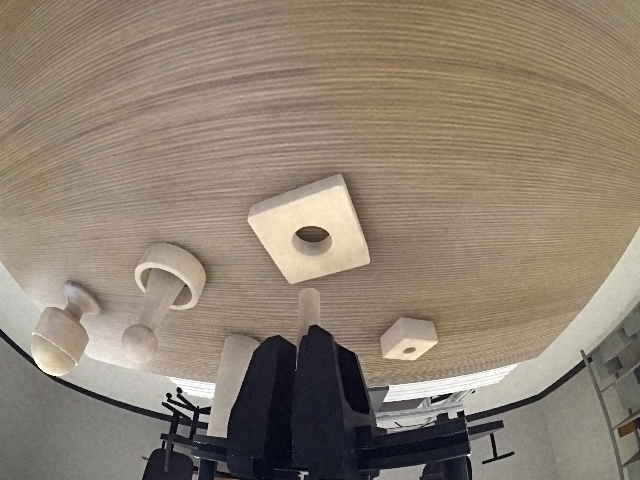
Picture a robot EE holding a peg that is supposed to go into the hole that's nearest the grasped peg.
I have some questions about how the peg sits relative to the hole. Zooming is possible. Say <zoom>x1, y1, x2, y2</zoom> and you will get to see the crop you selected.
<zoom>200, 210, 380, 390</zoom>
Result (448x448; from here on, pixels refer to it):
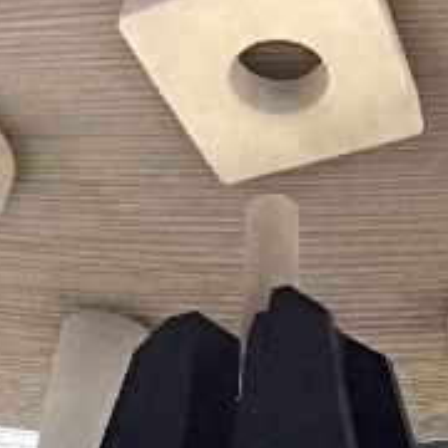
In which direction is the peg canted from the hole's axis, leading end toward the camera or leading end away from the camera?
toward
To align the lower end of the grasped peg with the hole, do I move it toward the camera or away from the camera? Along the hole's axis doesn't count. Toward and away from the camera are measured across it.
toward
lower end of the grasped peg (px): [273, 206]
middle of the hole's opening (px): [278, 80]
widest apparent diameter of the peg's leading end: 51 px
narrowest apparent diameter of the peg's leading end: 29 px
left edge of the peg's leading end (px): [247, 205]
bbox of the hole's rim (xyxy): [229, 41, 328, 116]
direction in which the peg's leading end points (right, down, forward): [0.00, -0.70, 0.72]
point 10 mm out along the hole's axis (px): [277, 120]
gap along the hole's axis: 17.0 mm
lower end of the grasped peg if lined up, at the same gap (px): [275, 151]
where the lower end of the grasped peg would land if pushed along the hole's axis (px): [276, 136]
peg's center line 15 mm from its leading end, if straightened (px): [270, 279]
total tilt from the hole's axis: 4 degrees
